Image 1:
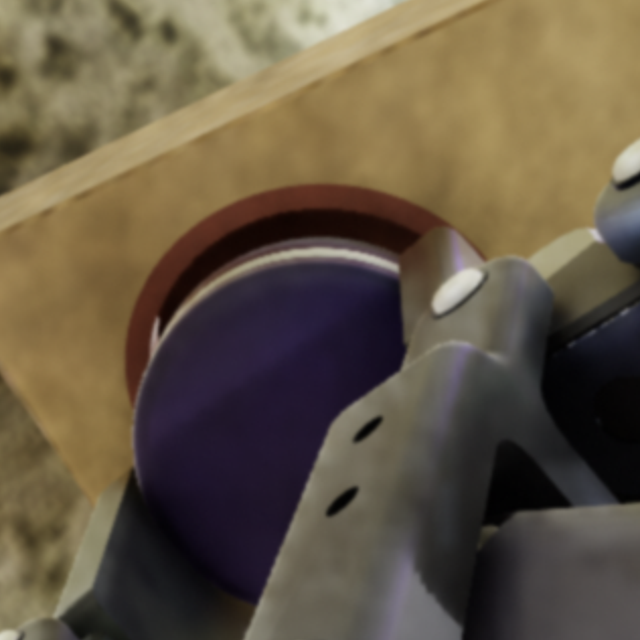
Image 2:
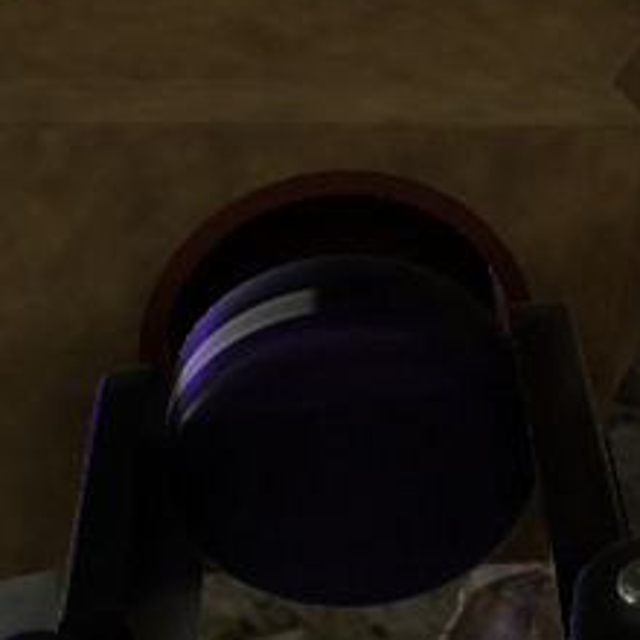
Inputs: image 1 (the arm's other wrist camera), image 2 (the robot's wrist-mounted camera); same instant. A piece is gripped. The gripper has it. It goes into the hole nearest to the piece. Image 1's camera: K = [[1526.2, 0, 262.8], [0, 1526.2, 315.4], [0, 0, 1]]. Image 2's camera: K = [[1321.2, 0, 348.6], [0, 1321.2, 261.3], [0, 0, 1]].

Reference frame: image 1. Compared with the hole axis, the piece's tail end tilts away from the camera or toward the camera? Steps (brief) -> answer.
Leading end at (321, 406)
10 mm back along its center line: (319, 435)
If it were straight, that would be at (319, 450)
The difference has a component of 13.8 px toward the camera
At about 8.02 px/mm, that's 13.8 / 8.02 = 1.7 mm
Its tail end leans asin(1.7 / 10) = 10° that way, so its leading end points away from the camera
Answer: Toward
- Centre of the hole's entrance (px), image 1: (323, 372)
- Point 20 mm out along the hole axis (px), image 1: (320, 455)
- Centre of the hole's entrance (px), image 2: (339, 355)
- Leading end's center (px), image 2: (347, 397)
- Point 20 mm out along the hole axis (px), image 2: (358, 445)
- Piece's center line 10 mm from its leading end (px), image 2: (349, 456)
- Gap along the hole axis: 9.4 mm
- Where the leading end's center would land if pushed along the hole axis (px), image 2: (338, 357)
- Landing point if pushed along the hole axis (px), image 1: (323, 369)

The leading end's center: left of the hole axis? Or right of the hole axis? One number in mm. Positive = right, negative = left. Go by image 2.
-0.2
